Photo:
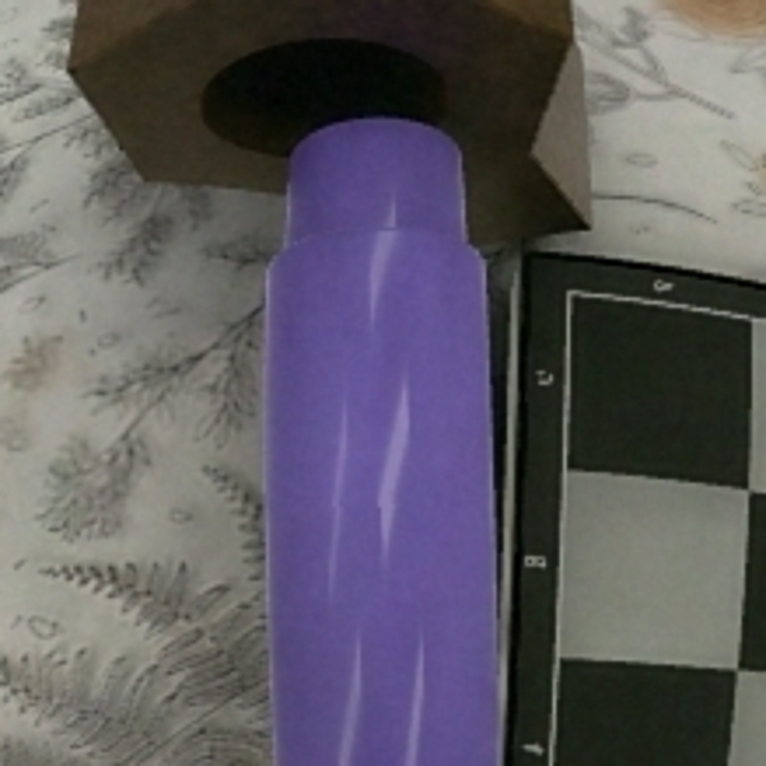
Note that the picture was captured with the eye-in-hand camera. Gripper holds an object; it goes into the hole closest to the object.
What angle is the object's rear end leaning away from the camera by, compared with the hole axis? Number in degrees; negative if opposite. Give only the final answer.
-1
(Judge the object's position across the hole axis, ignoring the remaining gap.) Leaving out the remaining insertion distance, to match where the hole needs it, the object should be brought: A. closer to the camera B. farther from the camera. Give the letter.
A
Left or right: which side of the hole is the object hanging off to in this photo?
right
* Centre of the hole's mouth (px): [324, 105]
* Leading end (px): [375, 154]
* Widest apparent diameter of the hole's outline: 251 px
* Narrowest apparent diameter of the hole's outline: 120 px
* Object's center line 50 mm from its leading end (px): [378, 457]
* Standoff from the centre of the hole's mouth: 6 mm
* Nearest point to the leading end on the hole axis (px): [324, 136]
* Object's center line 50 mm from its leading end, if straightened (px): [377, 458]
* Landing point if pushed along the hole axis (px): [376, 124]
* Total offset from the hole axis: 10 mm
